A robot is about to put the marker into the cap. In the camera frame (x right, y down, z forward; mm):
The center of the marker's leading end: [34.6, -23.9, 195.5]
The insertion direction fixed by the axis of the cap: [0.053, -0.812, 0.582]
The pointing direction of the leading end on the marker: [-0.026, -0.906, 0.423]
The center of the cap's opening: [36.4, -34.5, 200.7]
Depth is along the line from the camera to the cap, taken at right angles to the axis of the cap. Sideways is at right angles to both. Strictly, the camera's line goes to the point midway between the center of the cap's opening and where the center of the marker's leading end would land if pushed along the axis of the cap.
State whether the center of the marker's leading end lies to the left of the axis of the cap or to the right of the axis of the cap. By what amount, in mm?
left, 1.6 mm

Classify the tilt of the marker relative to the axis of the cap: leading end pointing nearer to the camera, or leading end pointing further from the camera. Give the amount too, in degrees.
nearer, 11 degrees

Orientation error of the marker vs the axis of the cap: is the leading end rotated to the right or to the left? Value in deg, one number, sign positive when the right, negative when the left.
-2

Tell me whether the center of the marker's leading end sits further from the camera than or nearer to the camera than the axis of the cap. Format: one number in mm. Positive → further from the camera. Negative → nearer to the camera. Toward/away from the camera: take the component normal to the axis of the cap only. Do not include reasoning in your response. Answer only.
1.7
